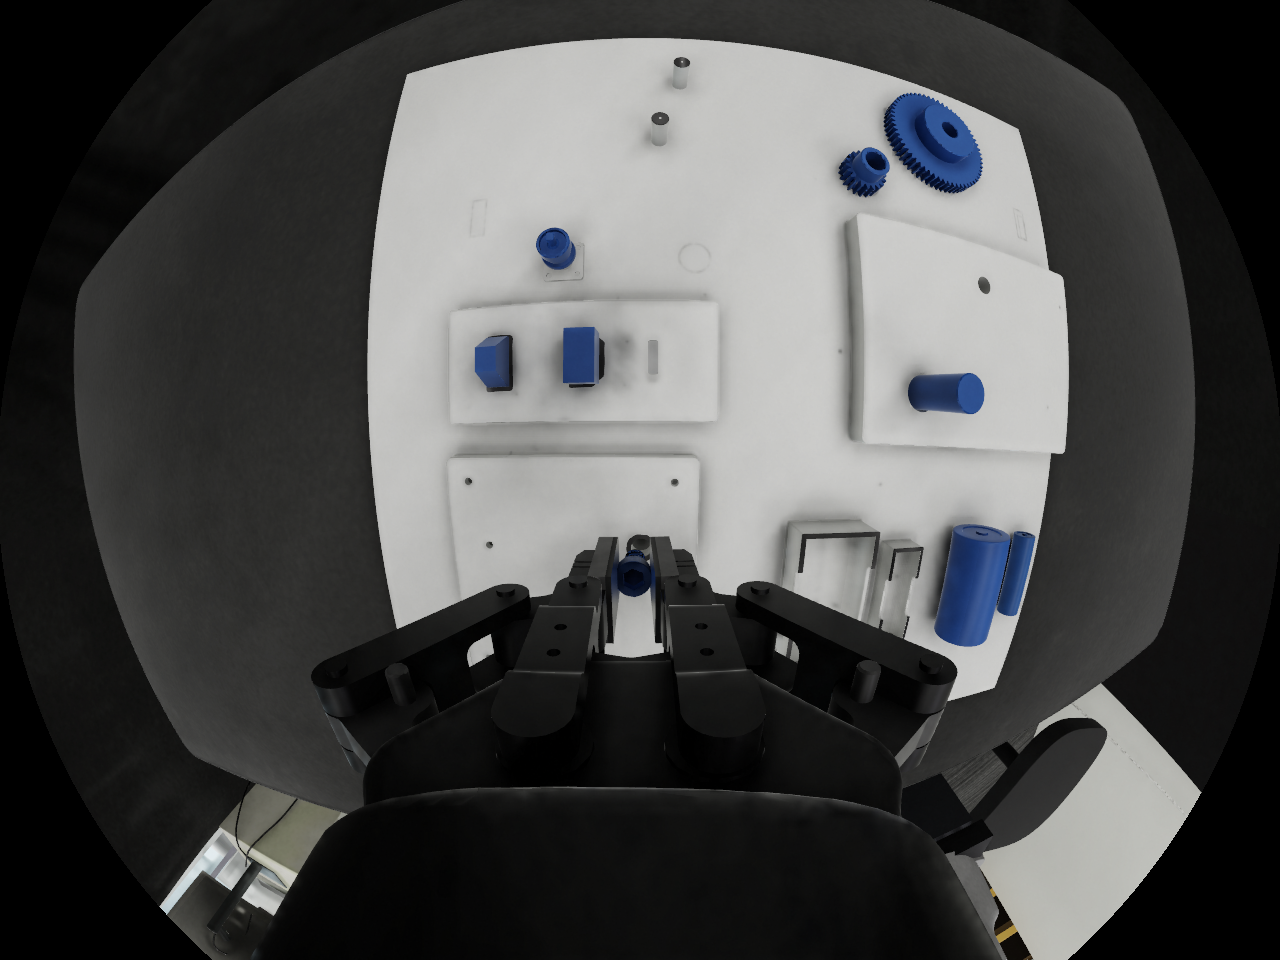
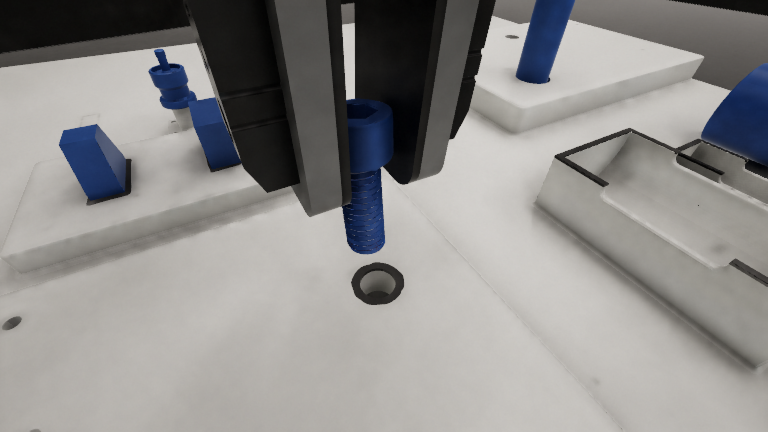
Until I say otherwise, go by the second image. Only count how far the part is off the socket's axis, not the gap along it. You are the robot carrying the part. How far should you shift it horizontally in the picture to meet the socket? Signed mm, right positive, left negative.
+2.4 mm
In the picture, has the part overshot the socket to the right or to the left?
It has overshot to the left.
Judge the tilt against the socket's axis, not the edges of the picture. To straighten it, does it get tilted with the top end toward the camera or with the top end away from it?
Top toward
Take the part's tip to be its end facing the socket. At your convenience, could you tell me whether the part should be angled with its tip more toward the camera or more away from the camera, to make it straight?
Away
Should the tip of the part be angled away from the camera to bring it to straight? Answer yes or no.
yes
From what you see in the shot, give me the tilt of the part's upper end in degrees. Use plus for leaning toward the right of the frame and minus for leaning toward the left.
-2°
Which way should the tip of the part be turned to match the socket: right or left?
Left
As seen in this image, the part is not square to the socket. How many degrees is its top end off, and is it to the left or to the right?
2 degrees, to the left
